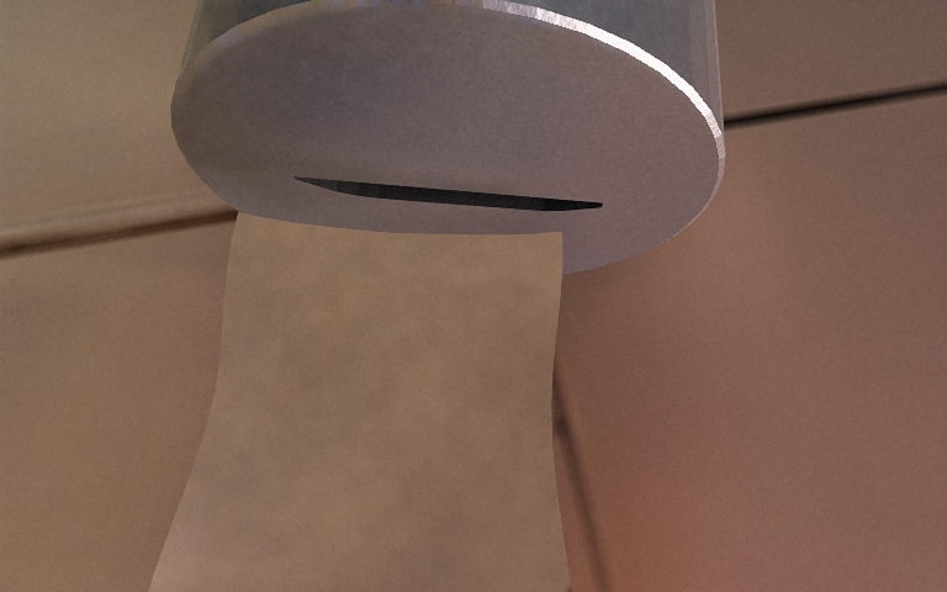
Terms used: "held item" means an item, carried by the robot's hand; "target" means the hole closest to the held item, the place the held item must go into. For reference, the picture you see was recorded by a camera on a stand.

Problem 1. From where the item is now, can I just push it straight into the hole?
No. Tilt the item's rear end 8.4° away from the camera, pivoting on its leading end. Shift the item 8.1 mm right and 3.7 mm away from the camera. Then slide it straight in.
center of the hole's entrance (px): (449, 197)
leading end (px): (402, 226)
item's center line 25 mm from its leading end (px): (386, 358)
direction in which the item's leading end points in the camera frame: [0.05, -0.90, 0.44]
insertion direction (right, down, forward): [0.07, -0.95, 0.30]
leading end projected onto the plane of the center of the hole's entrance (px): (407, 183)
